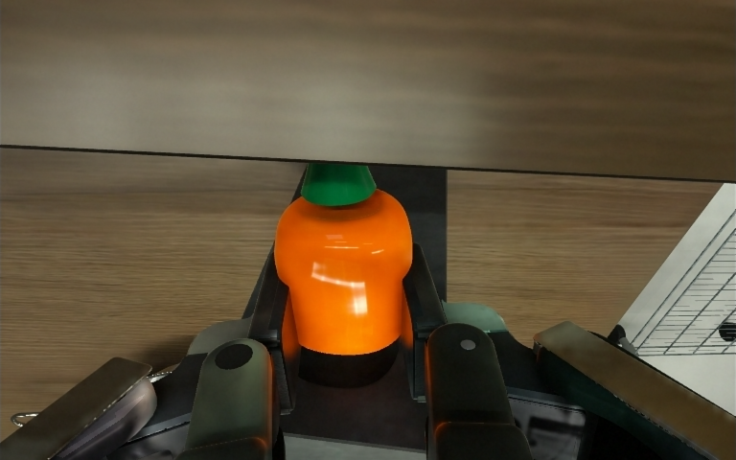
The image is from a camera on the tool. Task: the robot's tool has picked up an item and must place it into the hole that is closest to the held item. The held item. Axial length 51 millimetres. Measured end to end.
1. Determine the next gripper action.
Swing the item's back end 12° to the near side, pivoting on its leading end. Move the item 2.4 mm left and 7.9 mm to the far side. Then push it straight in.

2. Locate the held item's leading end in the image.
[348, 316]

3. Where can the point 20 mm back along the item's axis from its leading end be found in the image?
[343, 254]

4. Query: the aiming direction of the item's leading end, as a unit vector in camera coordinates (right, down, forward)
[0.05, 0.86, 0.50]

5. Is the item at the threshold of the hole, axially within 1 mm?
No

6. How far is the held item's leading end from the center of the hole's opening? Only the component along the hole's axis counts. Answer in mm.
20.0 mm

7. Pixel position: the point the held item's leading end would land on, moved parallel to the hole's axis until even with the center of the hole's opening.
[352, 357]

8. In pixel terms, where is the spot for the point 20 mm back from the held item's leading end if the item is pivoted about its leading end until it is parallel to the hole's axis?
[344, 264]
